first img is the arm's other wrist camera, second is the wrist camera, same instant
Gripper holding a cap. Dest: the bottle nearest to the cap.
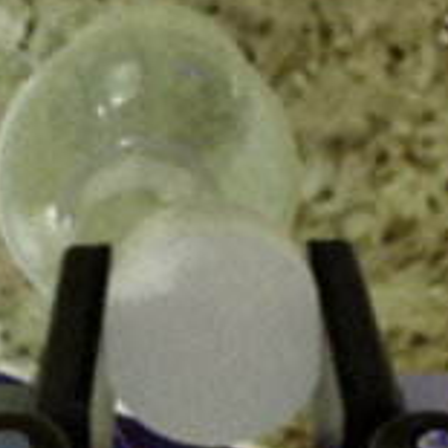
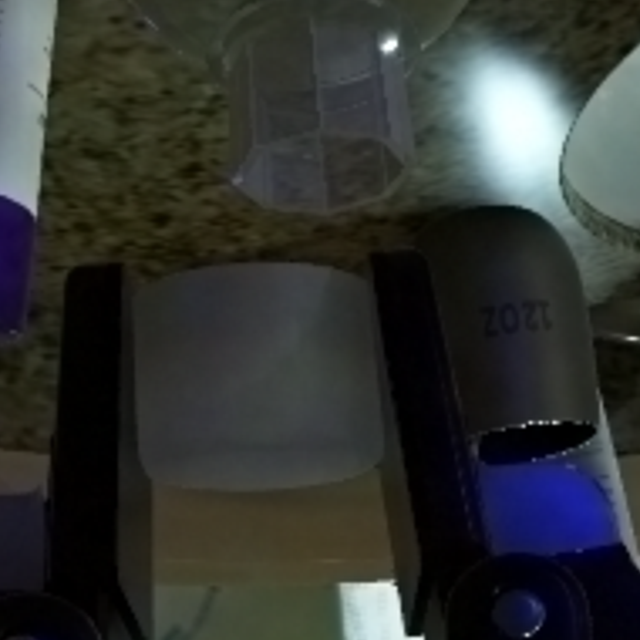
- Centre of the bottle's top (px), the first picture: (139, 247)
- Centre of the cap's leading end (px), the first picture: (208, 300)
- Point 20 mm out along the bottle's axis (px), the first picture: (135, 288)
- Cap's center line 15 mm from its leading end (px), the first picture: (213, 336)
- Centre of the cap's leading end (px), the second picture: (253, 306)
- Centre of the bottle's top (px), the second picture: (324, 174)
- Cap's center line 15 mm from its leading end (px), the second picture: (260, 434)
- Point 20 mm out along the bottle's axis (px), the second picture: (339, 326)
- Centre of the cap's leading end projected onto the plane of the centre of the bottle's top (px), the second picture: (245, 170)
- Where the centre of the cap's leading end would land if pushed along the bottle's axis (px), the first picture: (204, 262)
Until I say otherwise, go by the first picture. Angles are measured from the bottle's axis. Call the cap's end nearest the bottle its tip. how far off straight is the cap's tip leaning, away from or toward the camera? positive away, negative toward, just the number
+2°
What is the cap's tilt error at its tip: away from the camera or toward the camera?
The tip is off by 2° away from the camera.
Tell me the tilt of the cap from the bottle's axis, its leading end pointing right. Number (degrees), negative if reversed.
0
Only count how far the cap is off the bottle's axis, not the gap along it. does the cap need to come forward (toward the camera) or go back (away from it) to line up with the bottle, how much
forward, 2.4 mm
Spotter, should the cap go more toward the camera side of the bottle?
Yes
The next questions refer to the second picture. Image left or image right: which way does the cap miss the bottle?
Image left
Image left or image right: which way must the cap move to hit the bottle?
Image right
